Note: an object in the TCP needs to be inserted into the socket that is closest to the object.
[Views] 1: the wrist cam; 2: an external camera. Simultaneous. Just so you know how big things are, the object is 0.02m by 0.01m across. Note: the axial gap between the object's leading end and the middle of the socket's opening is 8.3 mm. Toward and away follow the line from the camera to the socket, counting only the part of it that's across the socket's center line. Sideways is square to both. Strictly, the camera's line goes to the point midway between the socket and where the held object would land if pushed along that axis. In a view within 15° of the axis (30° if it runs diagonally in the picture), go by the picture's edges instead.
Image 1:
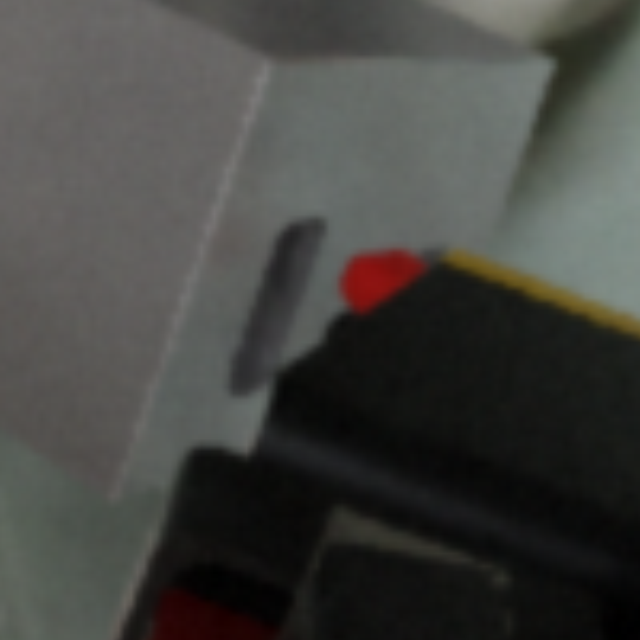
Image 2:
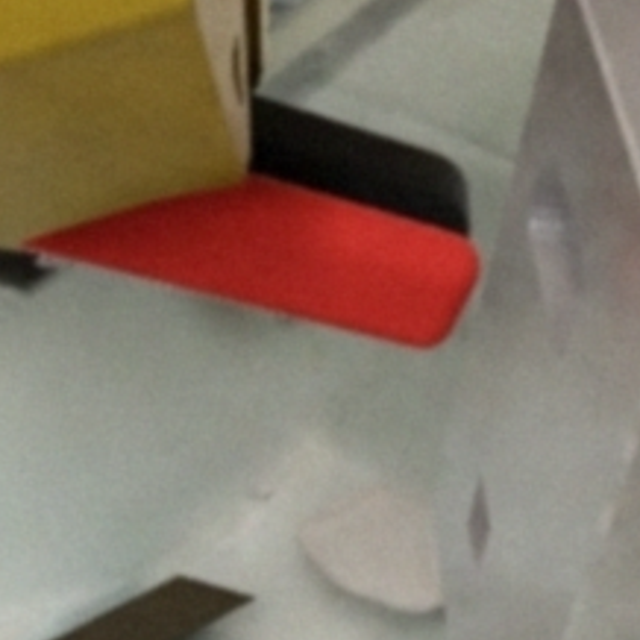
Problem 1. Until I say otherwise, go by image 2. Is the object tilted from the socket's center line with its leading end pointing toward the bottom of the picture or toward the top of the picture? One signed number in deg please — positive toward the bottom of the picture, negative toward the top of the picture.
14.7

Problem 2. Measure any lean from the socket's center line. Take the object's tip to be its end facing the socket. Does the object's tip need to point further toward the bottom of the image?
No

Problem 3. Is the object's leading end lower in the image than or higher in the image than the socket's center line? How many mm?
1.1 mm lower

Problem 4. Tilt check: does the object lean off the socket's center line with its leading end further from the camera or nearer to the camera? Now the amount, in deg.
2.2 degrees further

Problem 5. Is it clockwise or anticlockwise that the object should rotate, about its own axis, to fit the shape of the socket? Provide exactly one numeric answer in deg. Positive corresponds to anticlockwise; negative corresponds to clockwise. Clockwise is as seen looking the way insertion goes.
-6.4

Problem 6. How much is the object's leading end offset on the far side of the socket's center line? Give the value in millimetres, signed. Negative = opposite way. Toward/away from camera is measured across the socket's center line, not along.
-2.6
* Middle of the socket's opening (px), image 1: [275, 308]
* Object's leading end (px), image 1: [343, 320]
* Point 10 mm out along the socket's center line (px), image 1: [351, 351]
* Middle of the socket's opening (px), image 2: [554, 246]
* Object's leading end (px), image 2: [463, 256]
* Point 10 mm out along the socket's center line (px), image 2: [437, 242]
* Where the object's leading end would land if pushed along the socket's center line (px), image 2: [561, 259]
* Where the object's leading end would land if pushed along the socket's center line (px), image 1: [280, 285]
